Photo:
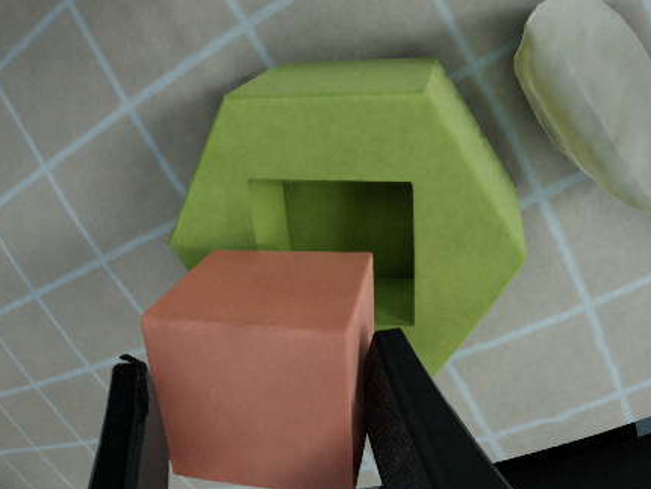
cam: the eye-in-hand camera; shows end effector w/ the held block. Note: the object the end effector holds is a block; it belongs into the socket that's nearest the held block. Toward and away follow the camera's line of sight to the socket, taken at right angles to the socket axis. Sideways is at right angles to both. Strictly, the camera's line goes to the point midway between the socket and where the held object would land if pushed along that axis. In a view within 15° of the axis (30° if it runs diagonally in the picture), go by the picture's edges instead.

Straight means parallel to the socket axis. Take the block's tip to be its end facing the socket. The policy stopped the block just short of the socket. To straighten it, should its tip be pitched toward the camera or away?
Its tip should be pitched toward the camera.
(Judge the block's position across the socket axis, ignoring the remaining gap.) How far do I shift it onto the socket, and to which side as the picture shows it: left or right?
0.6 mm to the right
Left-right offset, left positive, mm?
0.6 mm
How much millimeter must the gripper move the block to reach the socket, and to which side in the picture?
0.6 mm to the right
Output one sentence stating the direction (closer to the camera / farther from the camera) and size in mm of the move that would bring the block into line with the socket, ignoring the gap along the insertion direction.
Move it 14.7 mm closer to the camera.
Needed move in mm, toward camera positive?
14.7 mm
